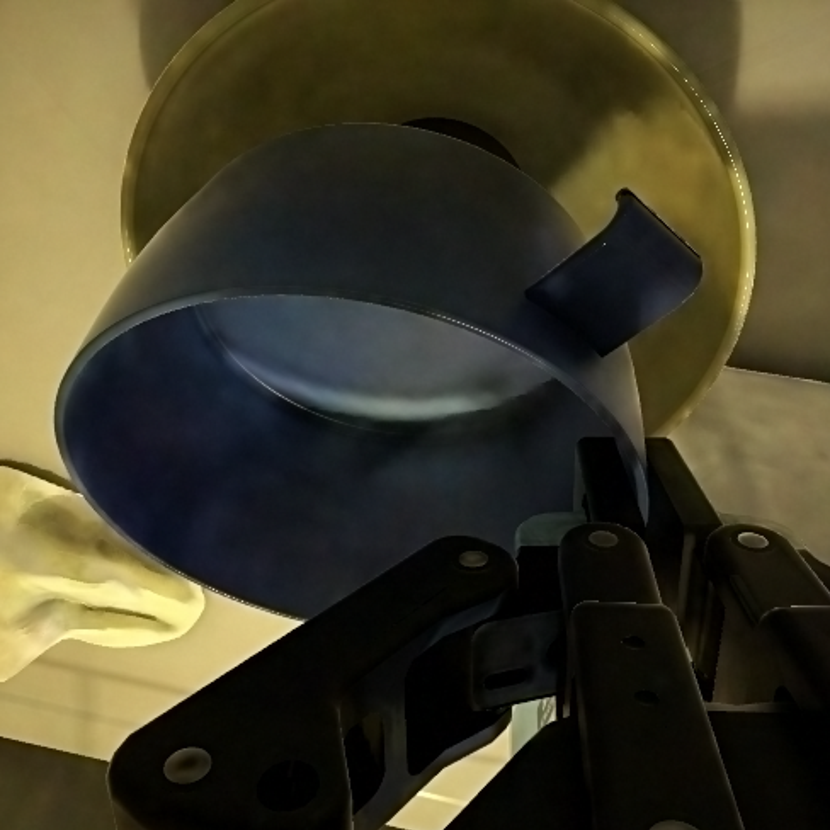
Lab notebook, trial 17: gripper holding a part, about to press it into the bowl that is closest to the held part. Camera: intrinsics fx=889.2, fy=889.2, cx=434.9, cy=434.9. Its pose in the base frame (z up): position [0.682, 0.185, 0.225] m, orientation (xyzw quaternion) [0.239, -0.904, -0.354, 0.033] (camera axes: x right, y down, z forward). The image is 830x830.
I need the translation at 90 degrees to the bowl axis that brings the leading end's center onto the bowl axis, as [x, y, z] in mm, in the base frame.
[-7.3, -1.0, 0.0]
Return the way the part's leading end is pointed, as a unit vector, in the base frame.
[0.07, -0.16, -0.98]
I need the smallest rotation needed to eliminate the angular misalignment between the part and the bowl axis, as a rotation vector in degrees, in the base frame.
[9, 4, 0]
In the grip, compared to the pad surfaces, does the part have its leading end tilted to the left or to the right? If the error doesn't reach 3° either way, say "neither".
right
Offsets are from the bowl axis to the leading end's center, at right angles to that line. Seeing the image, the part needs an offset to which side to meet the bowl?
The right
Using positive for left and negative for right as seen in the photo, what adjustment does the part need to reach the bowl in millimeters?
-7.3 mm
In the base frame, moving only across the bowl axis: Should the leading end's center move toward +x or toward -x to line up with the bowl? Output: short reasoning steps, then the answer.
Move to the right ≈ 7.3 mm, along [-0.97, -0.25, 0.00]
Move further from the camera ≈ 0.9 mm, along [-0.25, 0.97, 0.00]
x: 7.3 × -0.97 + 0.9 × -0.25 = -7.3 mm
Final answer: -x
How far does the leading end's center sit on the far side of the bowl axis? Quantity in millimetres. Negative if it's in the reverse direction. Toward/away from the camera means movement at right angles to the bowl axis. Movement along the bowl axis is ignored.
-0.9
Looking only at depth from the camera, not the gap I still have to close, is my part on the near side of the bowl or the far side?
It's on the near side.
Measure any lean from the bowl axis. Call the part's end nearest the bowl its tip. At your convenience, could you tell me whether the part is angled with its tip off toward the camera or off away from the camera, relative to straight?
Toward
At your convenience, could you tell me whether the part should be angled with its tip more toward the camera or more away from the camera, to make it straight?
Away
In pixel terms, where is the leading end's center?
(392, 304)
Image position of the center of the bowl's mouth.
(428, 293)
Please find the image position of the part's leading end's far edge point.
(363, 429)
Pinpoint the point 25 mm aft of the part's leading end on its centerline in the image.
(373, 390)
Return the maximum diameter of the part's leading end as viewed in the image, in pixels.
425
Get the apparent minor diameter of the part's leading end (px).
308
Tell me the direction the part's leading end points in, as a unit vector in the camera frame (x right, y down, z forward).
[0.12, -0.78, 0.62]
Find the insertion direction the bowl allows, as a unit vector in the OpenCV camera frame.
[0.11, -0.66, 0.75]
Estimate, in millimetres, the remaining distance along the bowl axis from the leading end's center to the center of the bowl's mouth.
9.4 mm
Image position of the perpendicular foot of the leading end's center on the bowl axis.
(423, 316)
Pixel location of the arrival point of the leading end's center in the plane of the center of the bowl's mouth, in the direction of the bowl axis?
(398, 282)
